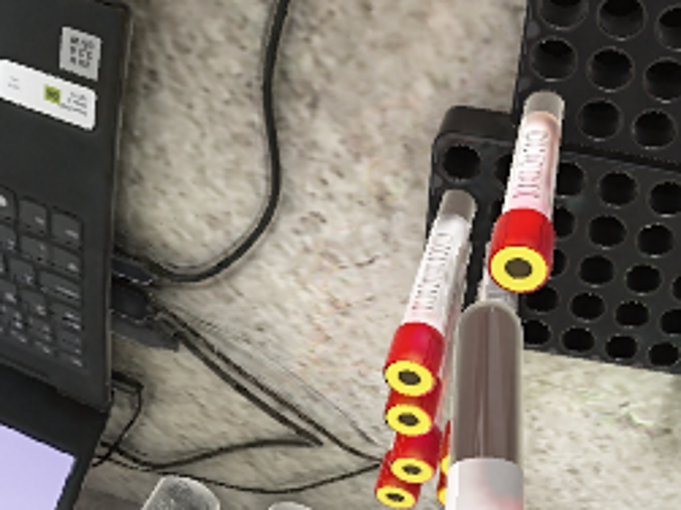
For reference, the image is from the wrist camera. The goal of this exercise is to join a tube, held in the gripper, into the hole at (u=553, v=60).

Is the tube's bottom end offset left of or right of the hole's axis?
left
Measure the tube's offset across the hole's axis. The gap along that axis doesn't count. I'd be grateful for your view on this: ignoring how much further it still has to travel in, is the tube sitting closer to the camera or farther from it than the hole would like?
farther
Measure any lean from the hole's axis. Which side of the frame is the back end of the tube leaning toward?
Right
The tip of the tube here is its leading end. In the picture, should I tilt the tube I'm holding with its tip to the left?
No
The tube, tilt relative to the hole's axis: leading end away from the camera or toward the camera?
toward
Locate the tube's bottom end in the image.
[489, 306]
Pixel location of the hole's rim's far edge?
[550, 79]
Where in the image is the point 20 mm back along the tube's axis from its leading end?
[487, 396]
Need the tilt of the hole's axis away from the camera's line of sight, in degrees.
22
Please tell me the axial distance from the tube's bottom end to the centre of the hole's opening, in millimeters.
114.3
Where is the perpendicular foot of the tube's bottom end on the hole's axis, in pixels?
[519, 290]
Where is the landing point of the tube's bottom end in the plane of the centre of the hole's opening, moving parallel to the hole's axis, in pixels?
[535, 72]
